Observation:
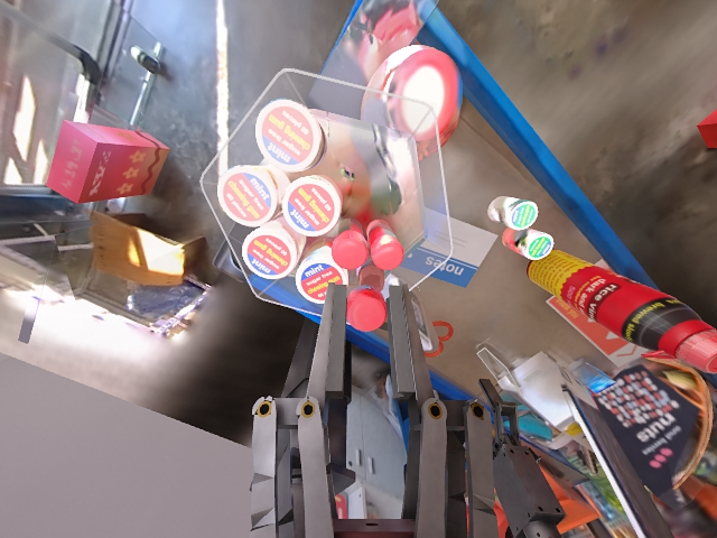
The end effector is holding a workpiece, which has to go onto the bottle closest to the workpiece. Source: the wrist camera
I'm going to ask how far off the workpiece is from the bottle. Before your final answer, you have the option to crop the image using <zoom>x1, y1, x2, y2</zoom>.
<zoom>300, 220, 420, 340</zoom>
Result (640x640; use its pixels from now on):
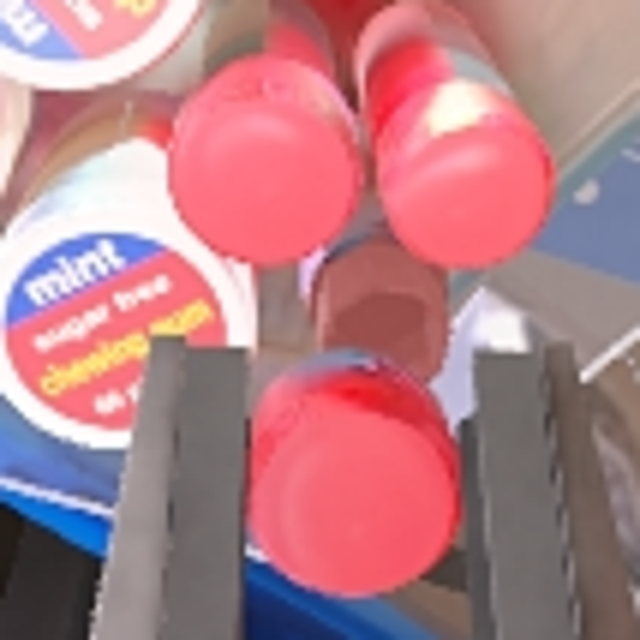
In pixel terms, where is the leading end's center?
[348, 445]
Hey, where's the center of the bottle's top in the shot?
[386, 342]
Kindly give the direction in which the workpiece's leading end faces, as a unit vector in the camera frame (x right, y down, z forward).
[-0.01, -0.24, 0.97]
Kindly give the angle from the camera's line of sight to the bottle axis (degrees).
28 degrees
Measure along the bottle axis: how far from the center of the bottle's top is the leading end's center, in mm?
41.2 mm
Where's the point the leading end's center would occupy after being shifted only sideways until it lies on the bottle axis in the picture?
[410, 477]
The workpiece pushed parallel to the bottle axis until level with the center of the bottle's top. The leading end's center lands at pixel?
[335, 314]
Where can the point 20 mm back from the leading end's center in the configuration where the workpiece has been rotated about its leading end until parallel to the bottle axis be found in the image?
[357, 531]
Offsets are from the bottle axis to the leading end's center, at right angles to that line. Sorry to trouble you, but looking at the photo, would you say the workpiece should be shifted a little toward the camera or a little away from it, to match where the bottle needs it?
away
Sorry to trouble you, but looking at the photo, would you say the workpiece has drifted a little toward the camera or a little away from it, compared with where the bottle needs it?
toward
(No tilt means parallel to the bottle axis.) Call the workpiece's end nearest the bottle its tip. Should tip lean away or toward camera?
toward
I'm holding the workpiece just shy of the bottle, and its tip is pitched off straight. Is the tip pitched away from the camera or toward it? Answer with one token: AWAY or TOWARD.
AWAY
